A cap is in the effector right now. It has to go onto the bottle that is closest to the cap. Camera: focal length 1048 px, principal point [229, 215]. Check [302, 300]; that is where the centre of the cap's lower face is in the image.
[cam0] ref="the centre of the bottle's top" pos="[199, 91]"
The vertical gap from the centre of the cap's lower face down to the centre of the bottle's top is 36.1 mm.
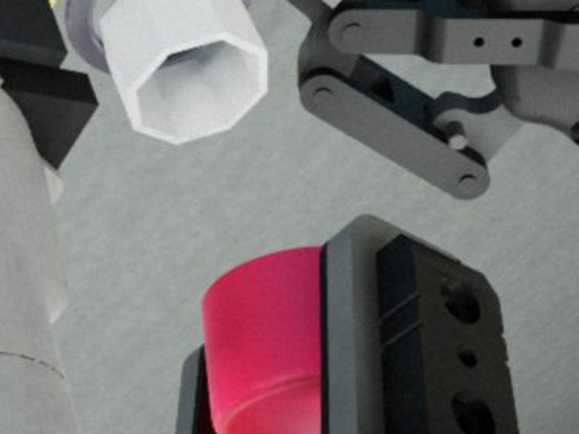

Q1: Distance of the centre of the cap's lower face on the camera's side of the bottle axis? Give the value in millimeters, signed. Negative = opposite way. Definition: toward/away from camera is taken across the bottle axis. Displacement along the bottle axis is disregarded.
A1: -10
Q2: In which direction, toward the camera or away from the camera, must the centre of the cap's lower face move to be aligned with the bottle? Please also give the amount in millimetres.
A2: Toward, 10 mm
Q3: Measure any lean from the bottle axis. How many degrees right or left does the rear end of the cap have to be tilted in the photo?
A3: 14° right.
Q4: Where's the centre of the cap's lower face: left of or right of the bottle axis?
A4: Right
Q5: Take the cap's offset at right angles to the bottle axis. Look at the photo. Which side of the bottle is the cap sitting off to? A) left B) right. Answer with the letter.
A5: B
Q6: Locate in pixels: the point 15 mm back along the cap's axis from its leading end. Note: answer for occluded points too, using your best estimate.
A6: [317, 394]
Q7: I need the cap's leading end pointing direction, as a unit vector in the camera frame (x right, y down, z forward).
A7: [-0.10, -0.83, 0.55]
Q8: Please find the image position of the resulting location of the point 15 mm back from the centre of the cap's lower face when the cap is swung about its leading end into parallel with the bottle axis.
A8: [342, 388]
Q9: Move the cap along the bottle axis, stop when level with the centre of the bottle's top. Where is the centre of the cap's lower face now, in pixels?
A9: [221, 122]
